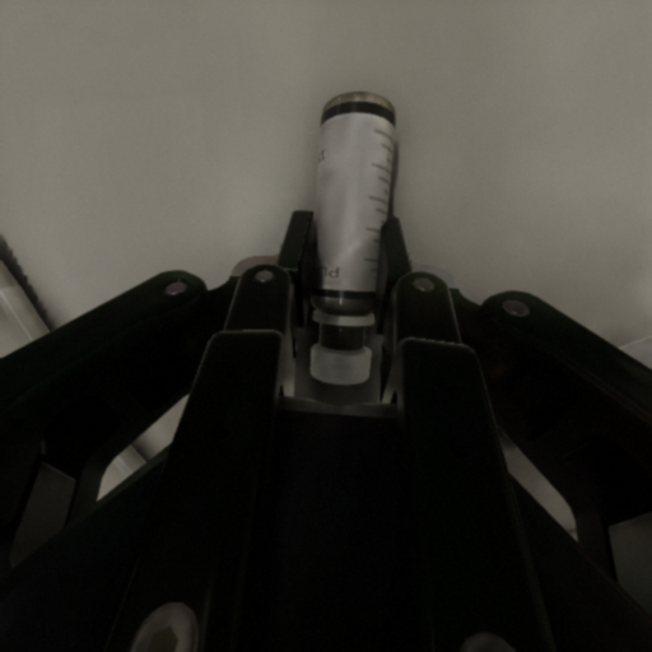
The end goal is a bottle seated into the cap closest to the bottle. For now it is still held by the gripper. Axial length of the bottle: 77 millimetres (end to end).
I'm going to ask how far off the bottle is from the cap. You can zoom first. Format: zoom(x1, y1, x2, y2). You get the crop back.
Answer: zoom(210, 160, 460, 410)
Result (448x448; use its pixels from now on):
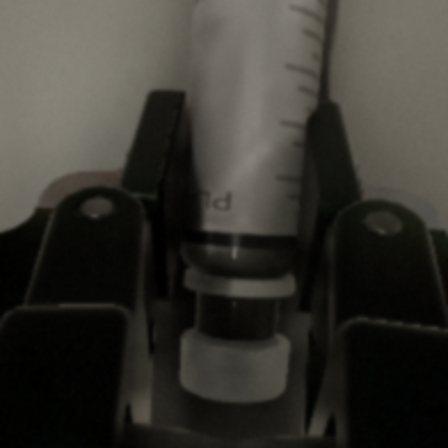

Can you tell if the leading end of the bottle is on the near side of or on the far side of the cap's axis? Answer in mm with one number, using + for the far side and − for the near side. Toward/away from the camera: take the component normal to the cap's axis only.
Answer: 0
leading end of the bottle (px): (235, 332)
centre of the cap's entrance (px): (235, 337)
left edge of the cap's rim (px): (191, 334)
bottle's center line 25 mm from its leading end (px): (244, 207)
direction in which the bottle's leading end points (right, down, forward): [-0.06, 0.98, 0.17]
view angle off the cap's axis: 76.5 deg
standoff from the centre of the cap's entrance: 1 mm
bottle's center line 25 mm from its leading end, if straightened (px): (245, 207)
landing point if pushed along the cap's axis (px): (235, 337)
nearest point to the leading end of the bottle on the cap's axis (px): (236, 332)
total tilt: 0.5 deg
